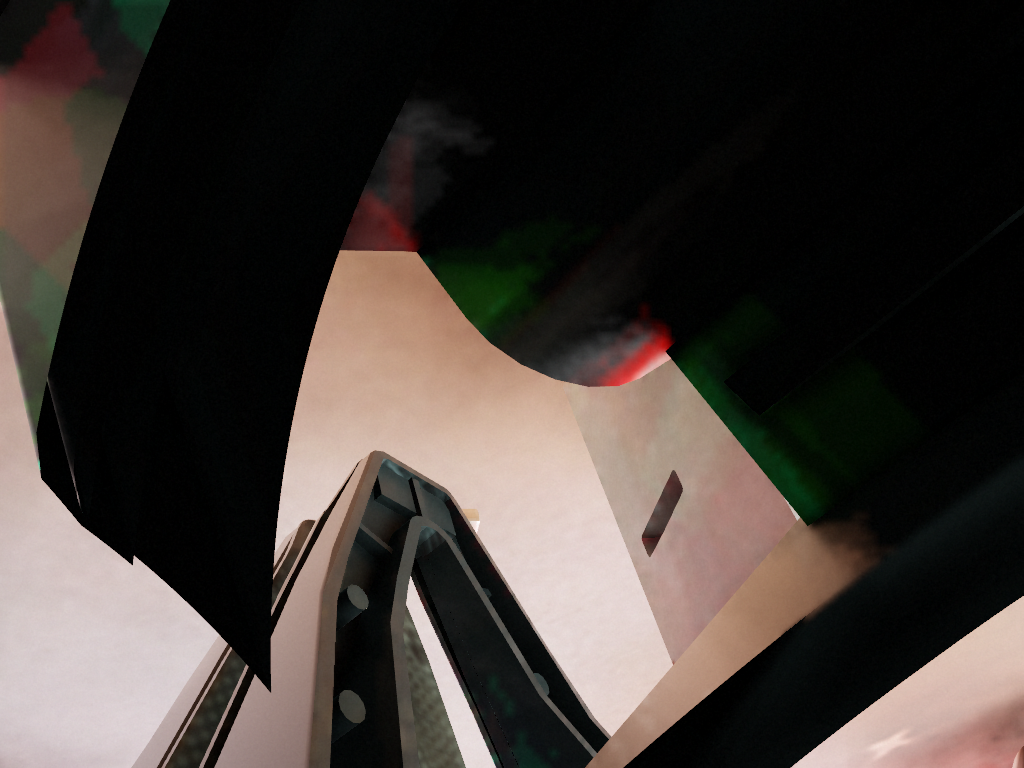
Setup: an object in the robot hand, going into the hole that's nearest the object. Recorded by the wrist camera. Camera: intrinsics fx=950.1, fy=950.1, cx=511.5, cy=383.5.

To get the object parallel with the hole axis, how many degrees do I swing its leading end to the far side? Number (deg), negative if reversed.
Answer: 2

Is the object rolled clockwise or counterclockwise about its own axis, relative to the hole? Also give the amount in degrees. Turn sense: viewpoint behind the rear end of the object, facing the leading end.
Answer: 2 degrees counterclockwise

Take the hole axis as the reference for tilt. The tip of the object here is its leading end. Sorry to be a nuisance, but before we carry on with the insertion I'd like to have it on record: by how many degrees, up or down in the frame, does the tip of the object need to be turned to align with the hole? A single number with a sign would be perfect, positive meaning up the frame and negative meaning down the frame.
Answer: +3°
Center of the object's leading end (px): (477,521)
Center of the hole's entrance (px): (661,515)
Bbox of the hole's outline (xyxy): [641, 472, 682, 554]
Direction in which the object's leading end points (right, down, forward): [0.96, 0.04, 0.27]
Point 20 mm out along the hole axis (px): (529,522)
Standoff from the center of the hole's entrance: 27.5 mm
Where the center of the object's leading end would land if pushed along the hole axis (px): (663,511)
